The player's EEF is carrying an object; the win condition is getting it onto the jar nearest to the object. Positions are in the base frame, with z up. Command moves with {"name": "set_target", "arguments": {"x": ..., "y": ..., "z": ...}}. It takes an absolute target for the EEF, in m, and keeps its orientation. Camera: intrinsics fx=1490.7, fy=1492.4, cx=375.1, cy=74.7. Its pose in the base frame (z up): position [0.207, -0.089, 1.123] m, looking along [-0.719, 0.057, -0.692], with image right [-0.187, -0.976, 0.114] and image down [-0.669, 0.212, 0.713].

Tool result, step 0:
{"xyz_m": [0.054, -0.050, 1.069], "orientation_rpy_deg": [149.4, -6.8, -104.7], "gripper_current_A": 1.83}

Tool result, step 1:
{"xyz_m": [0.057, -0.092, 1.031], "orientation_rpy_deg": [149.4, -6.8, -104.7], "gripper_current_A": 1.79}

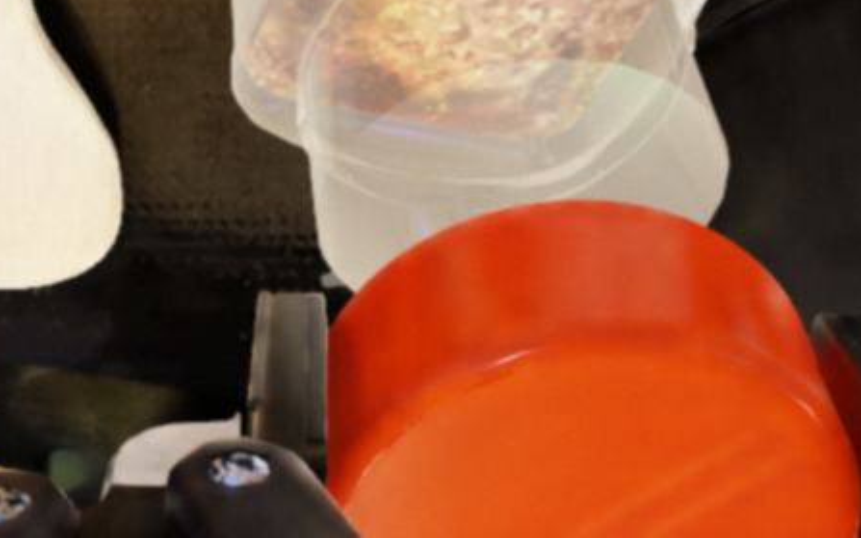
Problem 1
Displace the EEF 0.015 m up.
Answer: {"name": "set_target", "arguments": {"x": 0.057, "y": -0.092, "z": 1.046}}
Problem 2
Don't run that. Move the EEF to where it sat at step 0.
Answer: {"name": "set_target", "arguments": {"x": 0.054, "y": -0.050, "z": 1.069}}
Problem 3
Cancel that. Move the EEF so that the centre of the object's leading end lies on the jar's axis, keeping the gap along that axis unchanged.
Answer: {"name": "set_target", "arguments": {"x": 0.062, "y": -0.093, "z": 1.031}}
